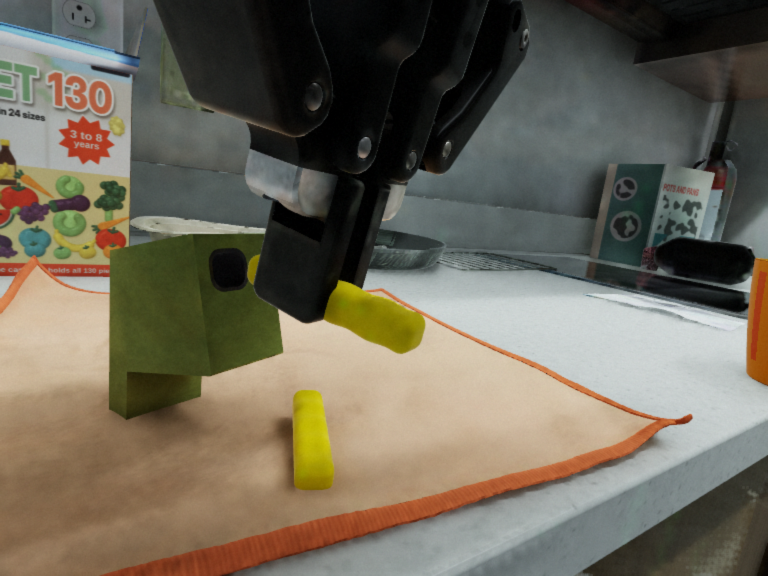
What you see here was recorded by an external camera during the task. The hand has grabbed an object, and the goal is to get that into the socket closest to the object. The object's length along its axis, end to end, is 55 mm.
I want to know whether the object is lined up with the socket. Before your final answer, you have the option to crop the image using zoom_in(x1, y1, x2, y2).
zoom_in(180, 130, 390, 340)
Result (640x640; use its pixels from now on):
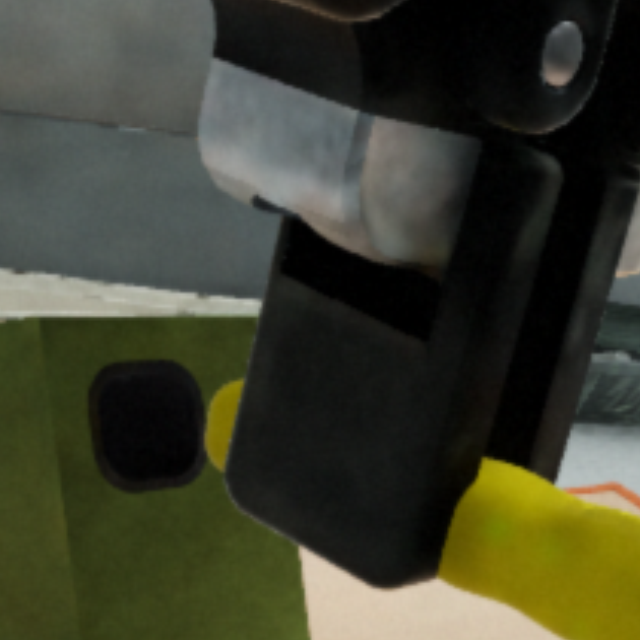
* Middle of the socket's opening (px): (150,425)

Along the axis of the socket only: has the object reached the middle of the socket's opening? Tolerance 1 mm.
No
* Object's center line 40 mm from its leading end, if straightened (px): (581,371)
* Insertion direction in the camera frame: [-0.85, 0.06, 0.53]

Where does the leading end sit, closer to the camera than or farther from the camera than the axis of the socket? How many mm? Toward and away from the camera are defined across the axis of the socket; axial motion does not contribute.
Closer, 0.2 mm
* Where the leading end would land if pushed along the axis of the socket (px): (149,426)

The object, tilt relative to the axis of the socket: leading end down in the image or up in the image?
Up

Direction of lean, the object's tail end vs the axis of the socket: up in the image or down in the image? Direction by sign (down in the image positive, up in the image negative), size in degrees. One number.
22.8
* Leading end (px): (237,415)
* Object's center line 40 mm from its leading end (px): (570,561)
